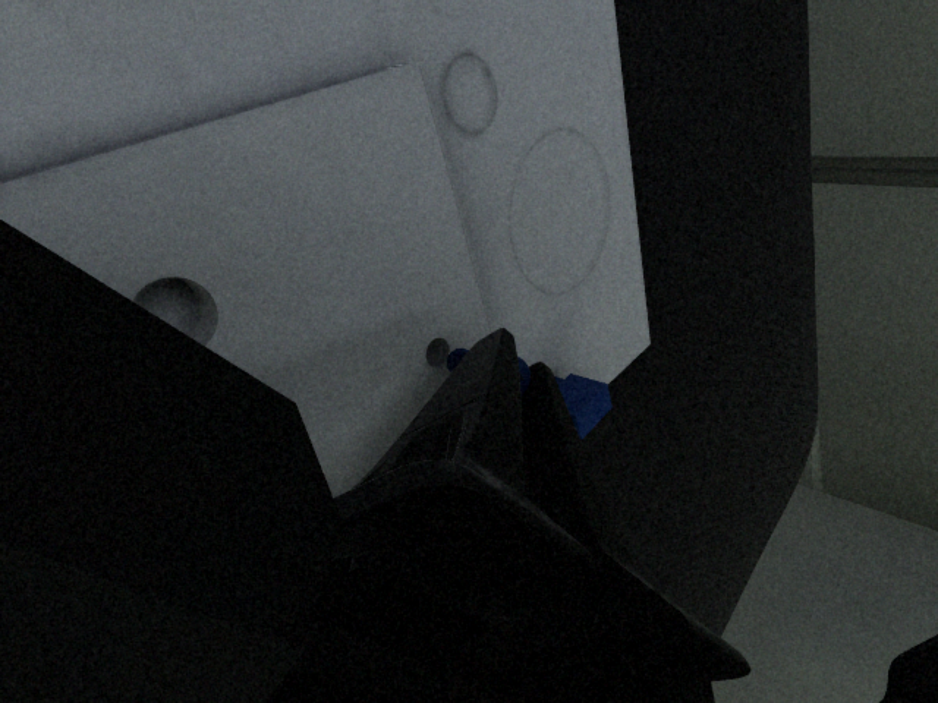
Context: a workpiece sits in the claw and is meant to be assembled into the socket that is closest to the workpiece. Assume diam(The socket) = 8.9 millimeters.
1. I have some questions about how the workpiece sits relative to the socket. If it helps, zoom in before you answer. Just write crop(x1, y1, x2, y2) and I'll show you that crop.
crop(370, 280, 520, 430)
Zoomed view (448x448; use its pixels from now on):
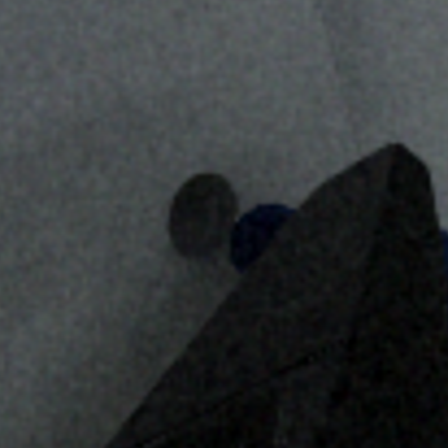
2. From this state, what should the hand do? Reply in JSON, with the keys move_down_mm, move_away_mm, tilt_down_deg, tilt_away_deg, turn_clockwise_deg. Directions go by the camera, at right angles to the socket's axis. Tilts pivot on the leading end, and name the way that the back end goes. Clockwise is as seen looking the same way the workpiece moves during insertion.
{"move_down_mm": -0.6, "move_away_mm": -4.7, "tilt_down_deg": -1, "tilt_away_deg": 12, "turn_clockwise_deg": 0}
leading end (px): [263, 241]
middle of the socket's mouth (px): [204, 216]
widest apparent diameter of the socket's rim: 88 px
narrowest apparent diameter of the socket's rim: 66 px
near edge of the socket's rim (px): [171, 206]
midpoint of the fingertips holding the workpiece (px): [413, 221]
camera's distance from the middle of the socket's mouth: 16.4 cm
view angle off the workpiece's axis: 32 degrees
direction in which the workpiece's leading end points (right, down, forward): [-0.51, -0.16, 0.84]
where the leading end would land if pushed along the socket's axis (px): [234, 232]
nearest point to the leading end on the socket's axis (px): [233, 225]
